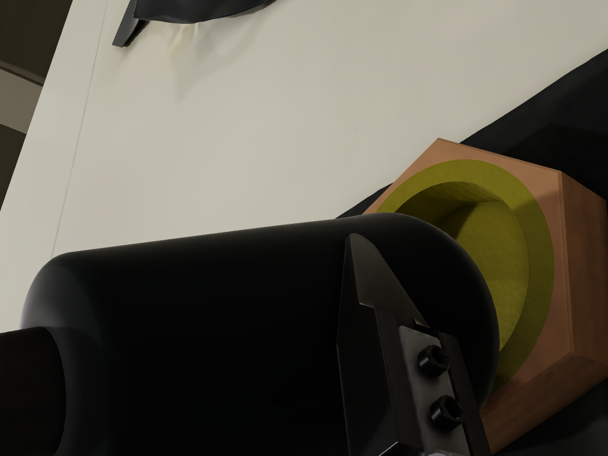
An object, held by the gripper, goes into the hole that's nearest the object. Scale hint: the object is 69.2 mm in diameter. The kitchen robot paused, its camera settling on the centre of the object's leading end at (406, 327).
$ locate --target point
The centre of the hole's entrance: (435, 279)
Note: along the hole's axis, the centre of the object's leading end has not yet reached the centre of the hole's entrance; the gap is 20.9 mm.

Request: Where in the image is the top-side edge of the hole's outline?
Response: (463, 181)
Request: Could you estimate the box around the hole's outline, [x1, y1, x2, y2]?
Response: [361, 181, 528, 386]
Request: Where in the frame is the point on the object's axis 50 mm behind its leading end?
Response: (277, 350)
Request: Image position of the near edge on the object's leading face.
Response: (501, 357)
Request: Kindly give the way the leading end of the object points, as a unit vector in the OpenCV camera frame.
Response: [0.72, 0.03, 0.70]
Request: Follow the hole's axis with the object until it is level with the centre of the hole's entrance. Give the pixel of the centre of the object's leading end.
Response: (449, 338)
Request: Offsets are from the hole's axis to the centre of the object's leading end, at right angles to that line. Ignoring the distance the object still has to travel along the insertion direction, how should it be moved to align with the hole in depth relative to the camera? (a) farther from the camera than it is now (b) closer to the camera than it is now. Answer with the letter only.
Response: a
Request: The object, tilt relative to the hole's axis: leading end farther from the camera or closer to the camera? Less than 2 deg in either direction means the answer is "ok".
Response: Farther
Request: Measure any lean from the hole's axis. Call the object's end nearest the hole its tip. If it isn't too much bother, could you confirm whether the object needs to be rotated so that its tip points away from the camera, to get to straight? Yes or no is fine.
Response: No
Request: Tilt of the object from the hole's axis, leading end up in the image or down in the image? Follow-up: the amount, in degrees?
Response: Up, 15 deg
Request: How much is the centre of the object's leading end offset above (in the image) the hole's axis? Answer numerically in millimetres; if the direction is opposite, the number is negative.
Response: -17.3
